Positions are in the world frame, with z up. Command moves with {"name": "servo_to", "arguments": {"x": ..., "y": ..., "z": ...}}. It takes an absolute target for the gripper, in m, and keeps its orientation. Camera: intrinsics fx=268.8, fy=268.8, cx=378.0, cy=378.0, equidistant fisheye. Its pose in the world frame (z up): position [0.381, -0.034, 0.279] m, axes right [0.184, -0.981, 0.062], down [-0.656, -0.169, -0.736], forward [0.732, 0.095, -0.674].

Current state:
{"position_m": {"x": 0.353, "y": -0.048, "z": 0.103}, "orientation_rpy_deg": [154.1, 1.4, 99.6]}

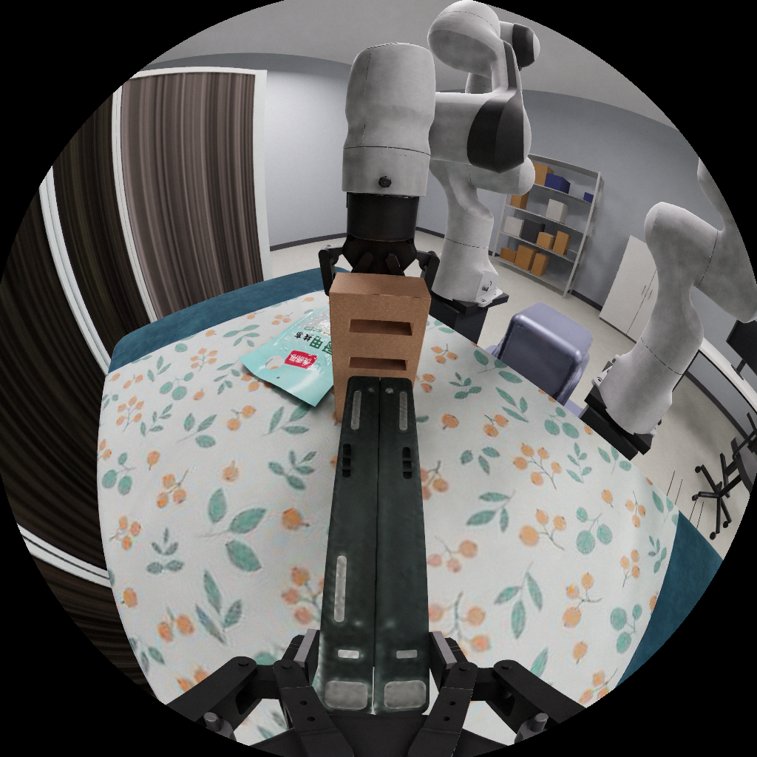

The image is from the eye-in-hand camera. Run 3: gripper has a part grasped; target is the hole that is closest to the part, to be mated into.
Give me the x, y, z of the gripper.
{"x": 0.353, "y": -0.048, "z": 0.103}
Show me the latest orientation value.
[154.1, 1.4, 99.6]
